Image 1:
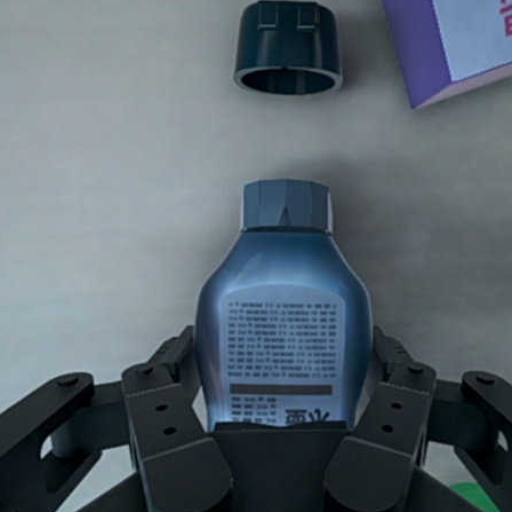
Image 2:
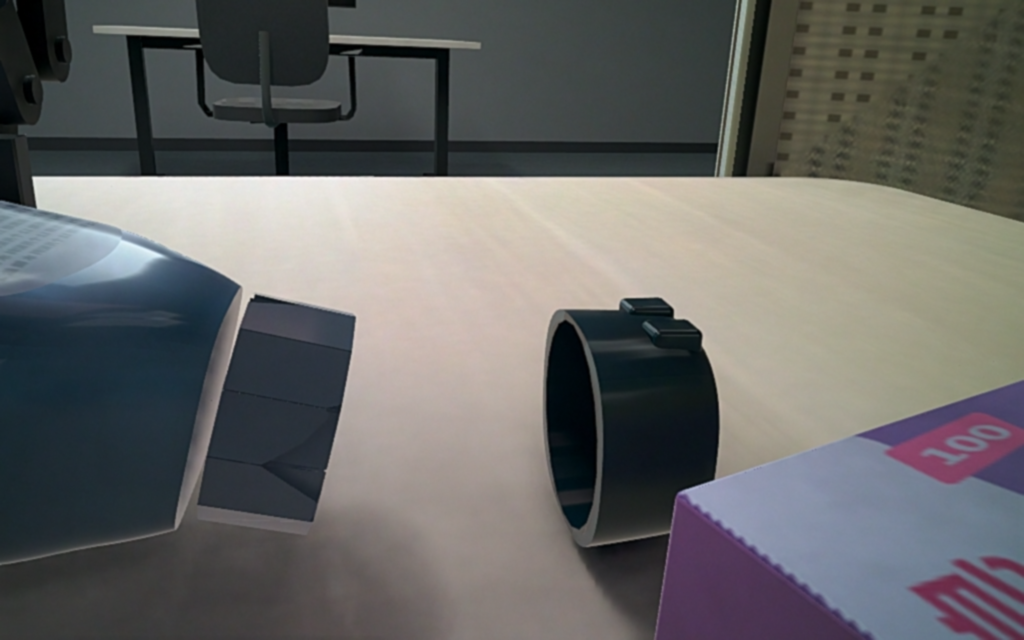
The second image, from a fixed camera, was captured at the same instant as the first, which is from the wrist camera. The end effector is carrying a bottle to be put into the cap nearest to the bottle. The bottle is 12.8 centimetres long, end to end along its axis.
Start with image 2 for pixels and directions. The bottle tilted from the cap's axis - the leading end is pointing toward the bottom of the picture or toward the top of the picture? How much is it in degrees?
Down, 14 degrees
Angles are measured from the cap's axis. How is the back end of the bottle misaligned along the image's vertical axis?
Tilted up
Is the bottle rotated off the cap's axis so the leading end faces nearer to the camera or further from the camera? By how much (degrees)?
Further, 7 degrees
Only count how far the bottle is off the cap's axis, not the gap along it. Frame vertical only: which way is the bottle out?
Toward the top
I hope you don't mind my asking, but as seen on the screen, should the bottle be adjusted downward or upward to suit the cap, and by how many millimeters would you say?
Downward, 2.4 mm
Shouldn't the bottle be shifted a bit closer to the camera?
No
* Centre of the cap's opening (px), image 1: (288, 83)
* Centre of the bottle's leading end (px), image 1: (286, 191)
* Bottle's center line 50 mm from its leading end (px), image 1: (284, 321)
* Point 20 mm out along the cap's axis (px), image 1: (287, 141)
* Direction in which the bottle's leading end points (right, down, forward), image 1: [0.02, -1.00, 0.02]
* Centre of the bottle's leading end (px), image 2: (331, 420)
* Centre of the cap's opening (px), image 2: (568, 423)
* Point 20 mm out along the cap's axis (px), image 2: (449, 429)
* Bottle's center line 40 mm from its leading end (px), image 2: (57, 367)
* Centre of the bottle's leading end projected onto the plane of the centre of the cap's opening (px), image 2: (568, 408)
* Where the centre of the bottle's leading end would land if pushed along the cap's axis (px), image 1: (287, 81)
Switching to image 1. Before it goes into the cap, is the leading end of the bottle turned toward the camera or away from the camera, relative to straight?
away
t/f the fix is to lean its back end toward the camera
false
